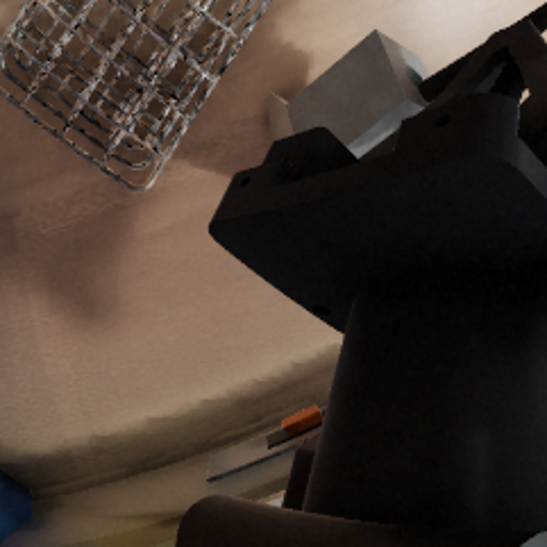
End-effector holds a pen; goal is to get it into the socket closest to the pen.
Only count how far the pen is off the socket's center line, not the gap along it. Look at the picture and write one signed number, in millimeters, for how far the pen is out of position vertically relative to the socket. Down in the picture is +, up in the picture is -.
+5.5 mm
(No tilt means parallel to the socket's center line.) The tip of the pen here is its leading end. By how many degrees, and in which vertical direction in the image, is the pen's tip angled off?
8° up
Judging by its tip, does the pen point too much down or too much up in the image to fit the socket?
up
